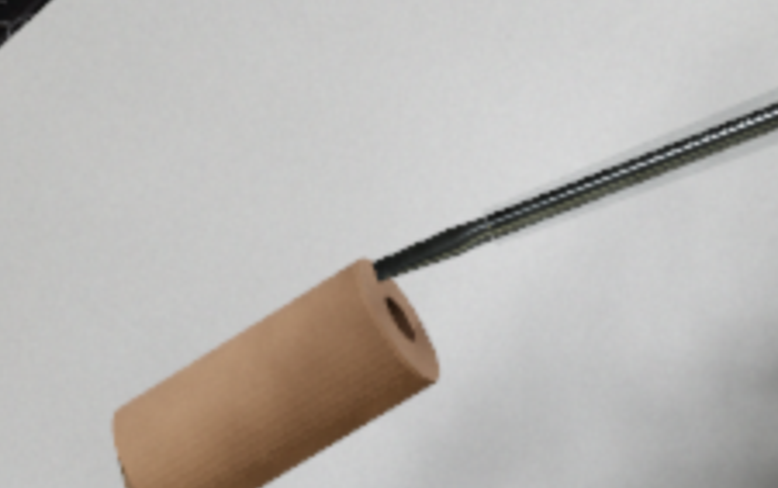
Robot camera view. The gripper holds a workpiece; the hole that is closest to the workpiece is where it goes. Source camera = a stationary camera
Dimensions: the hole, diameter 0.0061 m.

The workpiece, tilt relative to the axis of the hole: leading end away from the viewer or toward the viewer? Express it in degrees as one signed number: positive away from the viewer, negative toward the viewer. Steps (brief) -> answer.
If it were straight, the workpiece would be seen about 76° from end-on
It's seen about 87° from end-on
Its back end leans 87 - 76 = 11° away from the viewer, so its leading end points toward the viewer
Answer: -11
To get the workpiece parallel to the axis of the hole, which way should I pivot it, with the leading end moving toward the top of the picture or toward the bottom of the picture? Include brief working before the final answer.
Leading end at [375, 272]
30 mm back along its center line: [624, 174]
If it were straight, that would be at [604, 131]
The difference has a component of 47.7 px toward the bottom of the picture
At about 9.06 px/mm, that's 47.7 / 9.06 = 5.3 mm
Its back end leans asin(5.3 / 30) = 10° that way, so its leading end points toward the top of the picture
Answer: down
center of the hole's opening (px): [400, 319]
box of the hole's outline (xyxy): [385, 296, 415, 342]
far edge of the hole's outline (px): [405, 315]
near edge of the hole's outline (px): [394, 323]
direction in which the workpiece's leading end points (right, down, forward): [-0.93, 0.37, -0.06]
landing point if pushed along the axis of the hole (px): [363, 279]
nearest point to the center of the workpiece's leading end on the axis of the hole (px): [411, 312]
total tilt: 15 deg
